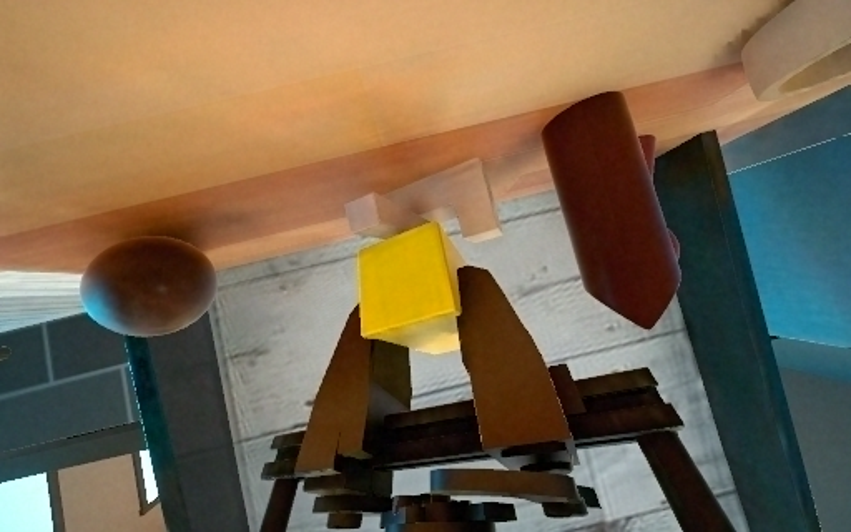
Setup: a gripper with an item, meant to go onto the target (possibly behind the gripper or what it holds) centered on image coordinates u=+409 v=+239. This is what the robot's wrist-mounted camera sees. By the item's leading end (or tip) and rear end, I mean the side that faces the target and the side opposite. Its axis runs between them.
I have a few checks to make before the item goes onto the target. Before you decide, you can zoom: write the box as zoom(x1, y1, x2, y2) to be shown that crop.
zoom(300, 170, 510, 380)
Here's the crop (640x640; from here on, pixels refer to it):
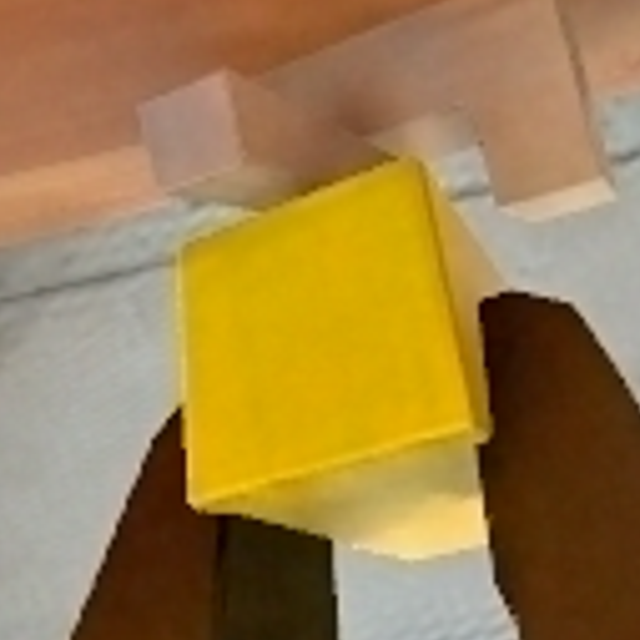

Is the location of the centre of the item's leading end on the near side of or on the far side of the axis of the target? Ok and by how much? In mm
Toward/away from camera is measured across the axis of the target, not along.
Can't tell exactly from this view: probably between 4.0 mm to the near side and 13.0 mm to the far side. A closer look or another angle would help.

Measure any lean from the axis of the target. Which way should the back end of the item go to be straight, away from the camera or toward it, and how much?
Away from the camera, 23 degrees.

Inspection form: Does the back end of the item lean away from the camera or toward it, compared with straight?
The back end leans 23° toward the camera.

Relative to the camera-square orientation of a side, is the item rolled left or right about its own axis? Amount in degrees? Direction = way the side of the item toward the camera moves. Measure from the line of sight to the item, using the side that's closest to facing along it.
Left, 18°

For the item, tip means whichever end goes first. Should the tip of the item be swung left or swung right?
It should be swung left.

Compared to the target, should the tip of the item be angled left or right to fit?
Left.
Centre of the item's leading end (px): [394, 298]
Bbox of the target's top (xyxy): [153, 165, 434, 238]
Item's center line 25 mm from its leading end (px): [426, 478]
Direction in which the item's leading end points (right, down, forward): [-0.15, -0.88, 0.45]
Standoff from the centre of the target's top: 13.5 mm
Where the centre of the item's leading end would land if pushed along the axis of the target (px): [370, 203]
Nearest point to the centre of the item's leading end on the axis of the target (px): [356, 308]
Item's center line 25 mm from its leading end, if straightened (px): [438, 479]
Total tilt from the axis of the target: 23°
